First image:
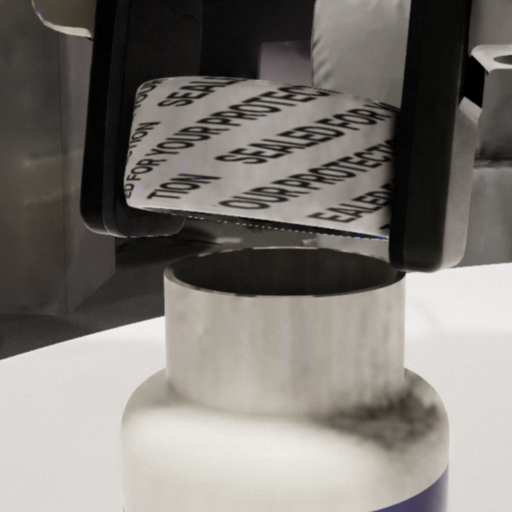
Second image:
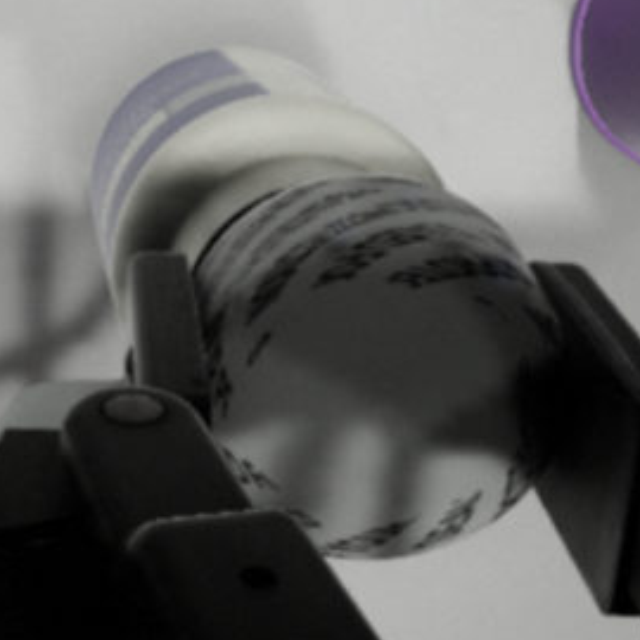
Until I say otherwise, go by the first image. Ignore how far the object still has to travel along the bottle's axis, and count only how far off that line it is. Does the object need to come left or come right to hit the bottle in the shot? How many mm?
Right, 2.5 mm

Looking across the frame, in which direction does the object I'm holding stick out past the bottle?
To the left.

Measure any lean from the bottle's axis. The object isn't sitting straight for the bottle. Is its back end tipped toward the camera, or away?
Away

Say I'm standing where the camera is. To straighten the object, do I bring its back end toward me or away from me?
Toward

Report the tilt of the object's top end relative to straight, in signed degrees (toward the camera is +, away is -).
-11°

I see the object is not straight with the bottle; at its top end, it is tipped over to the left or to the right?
It is tipped to the right.
